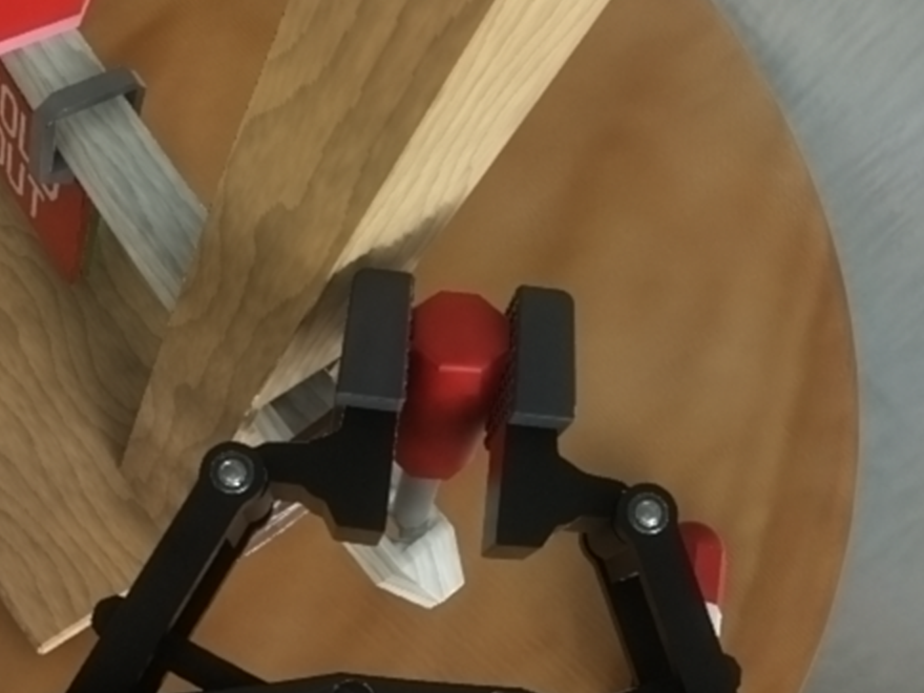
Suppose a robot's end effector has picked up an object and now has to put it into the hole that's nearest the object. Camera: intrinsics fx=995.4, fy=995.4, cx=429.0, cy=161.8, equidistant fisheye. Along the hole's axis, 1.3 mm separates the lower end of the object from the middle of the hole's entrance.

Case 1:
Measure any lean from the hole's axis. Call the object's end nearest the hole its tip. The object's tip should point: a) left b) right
a
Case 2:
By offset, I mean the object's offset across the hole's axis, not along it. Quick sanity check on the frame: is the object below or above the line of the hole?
Below
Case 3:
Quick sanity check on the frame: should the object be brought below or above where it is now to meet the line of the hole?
Above
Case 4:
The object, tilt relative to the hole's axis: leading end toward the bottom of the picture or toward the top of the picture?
Down
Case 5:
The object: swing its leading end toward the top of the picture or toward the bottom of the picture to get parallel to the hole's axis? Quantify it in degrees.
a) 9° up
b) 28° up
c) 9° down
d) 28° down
a
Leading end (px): (407, 521)
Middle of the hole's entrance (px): (402, 516)
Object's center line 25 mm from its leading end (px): (427, 449)
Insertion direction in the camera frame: [-0.37, 0.57, 0.74]
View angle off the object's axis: 27°
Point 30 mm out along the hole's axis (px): (473, 460)
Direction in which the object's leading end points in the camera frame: [-0.14, 0.72, 0.68]
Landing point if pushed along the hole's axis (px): (404, 523)
